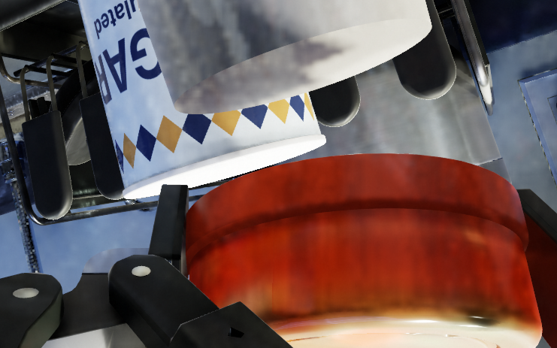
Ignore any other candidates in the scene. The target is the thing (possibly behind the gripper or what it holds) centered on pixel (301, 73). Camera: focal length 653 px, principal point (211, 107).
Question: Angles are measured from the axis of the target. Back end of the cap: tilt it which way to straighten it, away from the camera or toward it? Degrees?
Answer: Away from the camera, 24°
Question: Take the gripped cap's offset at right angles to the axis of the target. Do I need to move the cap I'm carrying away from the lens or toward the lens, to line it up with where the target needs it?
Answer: I need to move it toward the lens.
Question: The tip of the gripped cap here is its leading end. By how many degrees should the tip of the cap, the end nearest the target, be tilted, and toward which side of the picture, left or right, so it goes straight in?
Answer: 10° to the left
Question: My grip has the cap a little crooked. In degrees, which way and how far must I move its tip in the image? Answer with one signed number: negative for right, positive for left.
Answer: 10°
